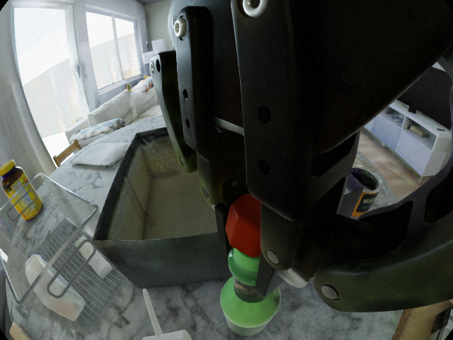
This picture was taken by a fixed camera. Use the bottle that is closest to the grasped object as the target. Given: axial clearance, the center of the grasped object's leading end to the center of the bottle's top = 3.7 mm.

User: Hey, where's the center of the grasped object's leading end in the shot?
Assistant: [254, 234]
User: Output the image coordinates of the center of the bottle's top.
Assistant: [258, 237]
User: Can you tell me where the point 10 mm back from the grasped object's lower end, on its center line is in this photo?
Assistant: [260, 216]
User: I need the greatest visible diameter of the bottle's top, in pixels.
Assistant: 50 px
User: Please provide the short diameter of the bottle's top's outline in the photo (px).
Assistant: 41 px
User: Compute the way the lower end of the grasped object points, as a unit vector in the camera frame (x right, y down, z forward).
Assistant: [-0.15, 0.90, 0.41]
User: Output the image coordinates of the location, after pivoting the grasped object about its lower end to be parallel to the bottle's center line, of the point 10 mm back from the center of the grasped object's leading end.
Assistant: [255, 219]
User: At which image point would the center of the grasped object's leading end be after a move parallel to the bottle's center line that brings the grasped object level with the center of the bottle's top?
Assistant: [253, 239]
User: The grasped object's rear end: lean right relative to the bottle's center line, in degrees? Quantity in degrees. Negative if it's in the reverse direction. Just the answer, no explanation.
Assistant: +10
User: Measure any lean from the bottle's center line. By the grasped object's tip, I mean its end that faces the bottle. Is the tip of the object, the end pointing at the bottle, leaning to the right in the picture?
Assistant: No
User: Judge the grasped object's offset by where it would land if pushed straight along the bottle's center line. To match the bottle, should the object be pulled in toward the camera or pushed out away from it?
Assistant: Pushed out
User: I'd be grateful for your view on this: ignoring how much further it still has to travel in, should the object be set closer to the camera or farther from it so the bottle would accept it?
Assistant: farther
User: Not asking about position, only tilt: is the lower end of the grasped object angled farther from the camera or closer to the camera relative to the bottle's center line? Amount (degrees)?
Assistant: closer, 12°
